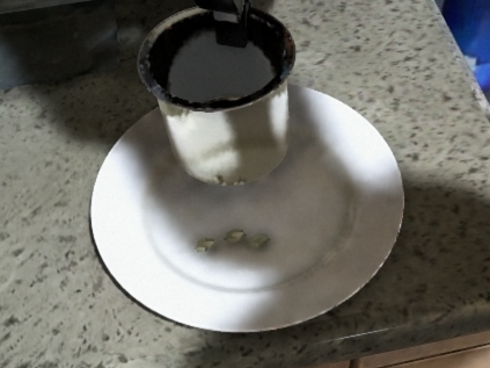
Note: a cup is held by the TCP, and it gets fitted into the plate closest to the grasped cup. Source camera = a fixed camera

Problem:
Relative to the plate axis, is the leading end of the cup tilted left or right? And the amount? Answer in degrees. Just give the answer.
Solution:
right, 2°
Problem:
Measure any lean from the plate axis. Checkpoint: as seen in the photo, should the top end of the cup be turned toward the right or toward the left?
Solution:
right
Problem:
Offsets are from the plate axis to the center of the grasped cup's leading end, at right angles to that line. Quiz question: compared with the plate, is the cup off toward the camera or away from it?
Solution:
Away from it
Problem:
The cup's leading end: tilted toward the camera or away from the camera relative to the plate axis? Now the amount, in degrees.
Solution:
0°
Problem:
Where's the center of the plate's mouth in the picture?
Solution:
[243, 190]
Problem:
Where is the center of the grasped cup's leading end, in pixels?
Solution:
[231, 140]
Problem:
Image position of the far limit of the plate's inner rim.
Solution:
[231, 85]
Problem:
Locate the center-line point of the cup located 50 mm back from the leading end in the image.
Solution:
[222, 90]
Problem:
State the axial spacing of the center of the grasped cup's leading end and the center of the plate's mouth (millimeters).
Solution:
17.2 mm
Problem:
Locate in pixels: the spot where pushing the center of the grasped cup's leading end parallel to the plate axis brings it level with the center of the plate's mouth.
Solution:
[232, 155]
